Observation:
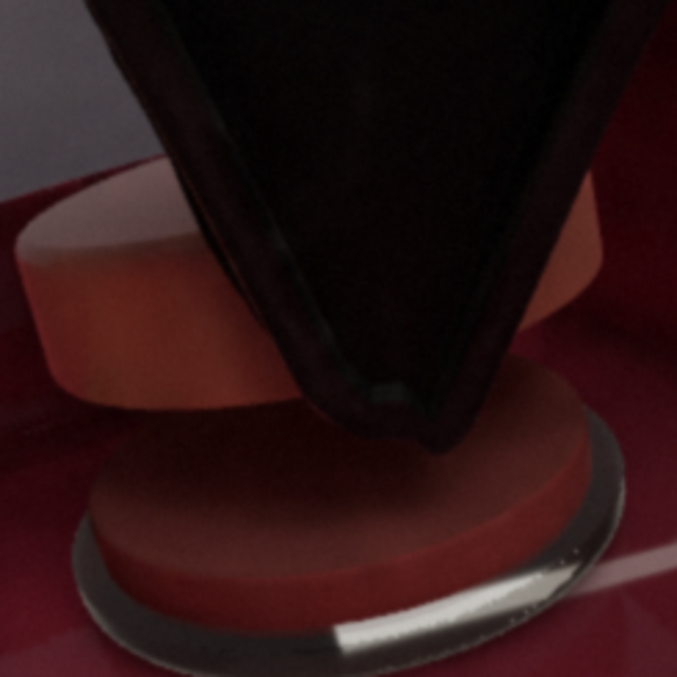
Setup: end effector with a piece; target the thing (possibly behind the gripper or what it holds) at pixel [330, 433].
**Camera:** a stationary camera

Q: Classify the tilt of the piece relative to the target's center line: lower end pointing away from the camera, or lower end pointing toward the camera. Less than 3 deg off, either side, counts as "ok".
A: ok
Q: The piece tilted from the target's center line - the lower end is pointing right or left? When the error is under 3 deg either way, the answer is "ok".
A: ok
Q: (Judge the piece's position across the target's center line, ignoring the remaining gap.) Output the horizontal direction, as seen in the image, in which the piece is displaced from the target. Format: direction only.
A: right
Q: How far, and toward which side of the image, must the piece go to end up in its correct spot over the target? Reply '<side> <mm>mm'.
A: left 2.0mm
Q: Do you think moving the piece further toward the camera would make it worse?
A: No
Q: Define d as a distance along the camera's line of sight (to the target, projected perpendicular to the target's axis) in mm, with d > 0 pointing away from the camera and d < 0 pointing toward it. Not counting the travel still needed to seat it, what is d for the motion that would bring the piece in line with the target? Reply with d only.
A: -9.8
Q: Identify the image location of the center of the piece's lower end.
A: [321, 287]
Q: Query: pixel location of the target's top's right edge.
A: [577, 384]
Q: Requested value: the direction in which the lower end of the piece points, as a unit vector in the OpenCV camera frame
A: [0.23, 0.84, 0.49]
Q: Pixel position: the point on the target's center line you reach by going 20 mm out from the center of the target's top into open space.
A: [286, 231]
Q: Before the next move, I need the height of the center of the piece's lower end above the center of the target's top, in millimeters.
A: 11.5 mm
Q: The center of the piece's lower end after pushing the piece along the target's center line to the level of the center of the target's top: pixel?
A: [343, 392]
